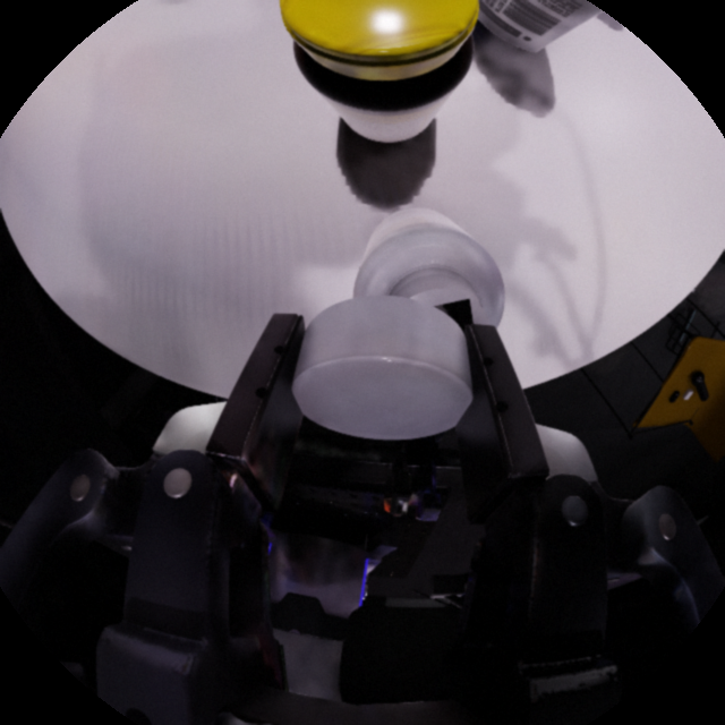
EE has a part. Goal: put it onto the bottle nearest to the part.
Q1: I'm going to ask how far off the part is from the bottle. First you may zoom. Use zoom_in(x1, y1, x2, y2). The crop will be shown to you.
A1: zoom_in(230, 230, 600, 600)
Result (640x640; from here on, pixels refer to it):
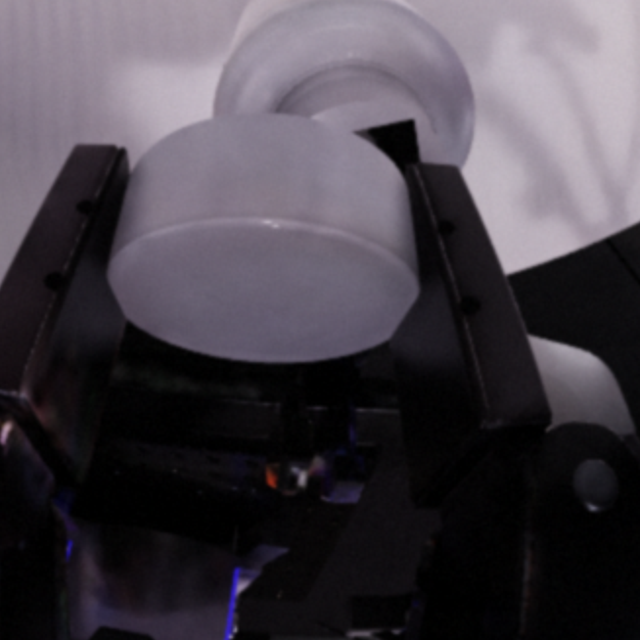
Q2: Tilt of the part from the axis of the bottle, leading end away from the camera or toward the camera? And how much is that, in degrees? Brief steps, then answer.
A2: Leading end at [267, 217]
10 mm back along its center line: [263, 281]
If it were straight, that would be at [264, 263]
The difference has a component of 21.0 px away from the camera
At about 6.13 px/mm, that's 21.0 / 6.13 = 3.4 mm
Its back end leans asin(3.4 / 10) = 20° that way, so its leading end points toward the camera
Final answer: toward, 20°
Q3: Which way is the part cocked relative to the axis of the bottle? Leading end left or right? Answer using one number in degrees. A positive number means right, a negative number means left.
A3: 4
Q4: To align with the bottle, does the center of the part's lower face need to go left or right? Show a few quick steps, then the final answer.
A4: Leading end at [267, 217], bottle at [361, 188]
Gap along the axis ≈ 14.5 mm
Pushed straight on, it lands at [270, 166]
Its miss has a component of 89.0 px left
Scale that way ≈ 6.08 px/mm
Offset = 89.0 / 6.08 = 14.6 mm
Final answer: right
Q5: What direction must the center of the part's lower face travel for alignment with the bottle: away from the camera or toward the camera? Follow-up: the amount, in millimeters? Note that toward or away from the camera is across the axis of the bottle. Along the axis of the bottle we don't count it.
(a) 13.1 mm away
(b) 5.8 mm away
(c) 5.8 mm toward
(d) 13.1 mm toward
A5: b
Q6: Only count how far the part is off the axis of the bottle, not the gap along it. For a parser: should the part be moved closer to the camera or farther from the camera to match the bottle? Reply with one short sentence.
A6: It should be moved farther from the camera.
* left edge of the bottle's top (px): [269, 197]
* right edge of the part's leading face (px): [409, 211]
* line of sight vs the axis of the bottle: 32°
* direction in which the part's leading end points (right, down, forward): [0.09, -0.83, 0.55]
